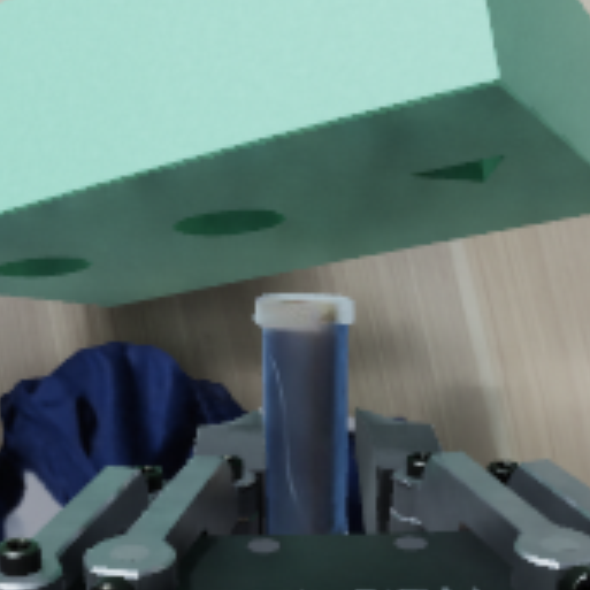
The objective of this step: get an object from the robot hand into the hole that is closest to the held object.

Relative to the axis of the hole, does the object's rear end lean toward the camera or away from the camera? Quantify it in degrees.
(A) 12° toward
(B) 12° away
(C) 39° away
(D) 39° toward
B
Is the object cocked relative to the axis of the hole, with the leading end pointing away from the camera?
No
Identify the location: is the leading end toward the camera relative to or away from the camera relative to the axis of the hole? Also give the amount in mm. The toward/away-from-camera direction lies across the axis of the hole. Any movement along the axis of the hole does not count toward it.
Hard to tell from this view: probably between 1.0 mm away and 15.0 mm away. A closer look or another angle would help.
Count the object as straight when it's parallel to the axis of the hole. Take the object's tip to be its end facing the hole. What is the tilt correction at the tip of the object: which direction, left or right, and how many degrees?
Left, 7°
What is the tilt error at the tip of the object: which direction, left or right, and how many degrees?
Right, 7°
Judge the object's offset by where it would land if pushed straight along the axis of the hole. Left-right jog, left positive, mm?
13.8 mm
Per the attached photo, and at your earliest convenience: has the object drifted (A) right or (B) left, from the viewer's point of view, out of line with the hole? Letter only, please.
A
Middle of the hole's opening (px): [229, 223]
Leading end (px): [303, 297]
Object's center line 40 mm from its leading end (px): [299, 483]
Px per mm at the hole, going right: 4.8
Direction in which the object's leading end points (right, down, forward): [0.01, -0.99, -0.11]
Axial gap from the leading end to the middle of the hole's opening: 16.3 mm
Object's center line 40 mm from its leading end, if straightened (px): [323, 488]
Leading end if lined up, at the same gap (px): [237, 300]
